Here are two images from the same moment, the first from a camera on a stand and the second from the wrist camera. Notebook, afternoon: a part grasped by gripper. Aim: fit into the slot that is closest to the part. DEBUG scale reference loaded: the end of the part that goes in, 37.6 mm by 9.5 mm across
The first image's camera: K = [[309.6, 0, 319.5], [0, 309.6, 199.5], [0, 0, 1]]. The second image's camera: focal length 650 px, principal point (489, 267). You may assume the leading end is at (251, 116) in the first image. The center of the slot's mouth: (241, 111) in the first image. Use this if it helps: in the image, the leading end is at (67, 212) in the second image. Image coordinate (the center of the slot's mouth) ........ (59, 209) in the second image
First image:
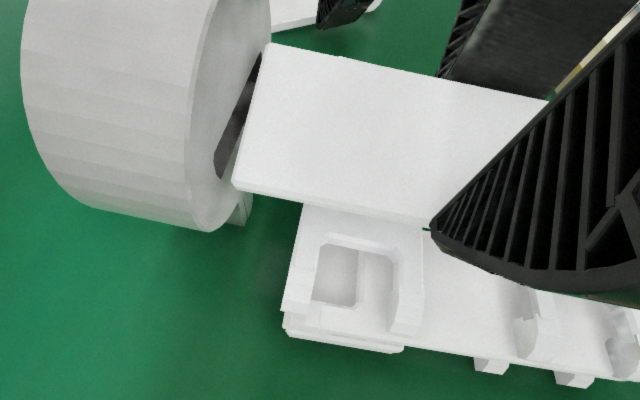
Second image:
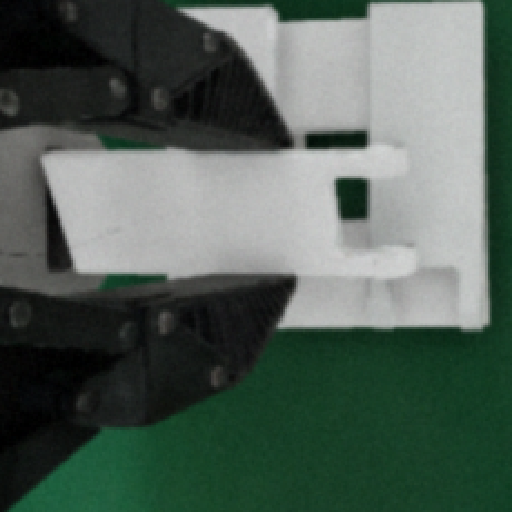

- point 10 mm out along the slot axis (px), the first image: (280, 120)
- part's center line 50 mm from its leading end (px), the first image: (446, 156)
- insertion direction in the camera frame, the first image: [-0.97, -0.22, -0.05]
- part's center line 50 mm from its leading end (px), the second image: (220, 213)
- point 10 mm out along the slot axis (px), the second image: (89, 209)
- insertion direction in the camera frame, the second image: [-1.00, -0.02, 0.09]
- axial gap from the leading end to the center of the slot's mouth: 2.7 mm
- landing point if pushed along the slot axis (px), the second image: (58, 212)
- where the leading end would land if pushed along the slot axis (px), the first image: (240, 113)

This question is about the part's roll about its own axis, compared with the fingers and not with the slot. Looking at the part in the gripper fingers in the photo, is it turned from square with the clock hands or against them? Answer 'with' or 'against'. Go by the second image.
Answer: against

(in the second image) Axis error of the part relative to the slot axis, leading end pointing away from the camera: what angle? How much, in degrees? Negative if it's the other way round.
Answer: +2

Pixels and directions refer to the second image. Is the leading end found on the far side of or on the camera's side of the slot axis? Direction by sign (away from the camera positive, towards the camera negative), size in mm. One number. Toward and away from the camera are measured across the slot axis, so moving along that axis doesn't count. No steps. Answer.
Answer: -0.2

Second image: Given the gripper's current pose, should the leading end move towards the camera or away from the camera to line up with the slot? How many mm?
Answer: away, 0.2 mm

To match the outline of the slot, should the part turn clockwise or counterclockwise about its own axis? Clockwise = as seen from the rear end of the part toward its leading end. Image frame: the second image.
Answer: clockwise

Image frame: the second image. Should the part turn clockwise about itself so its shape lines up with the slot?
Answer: yes

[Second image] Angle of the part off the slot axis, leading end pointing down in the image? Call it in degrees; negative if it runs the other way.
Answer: 0
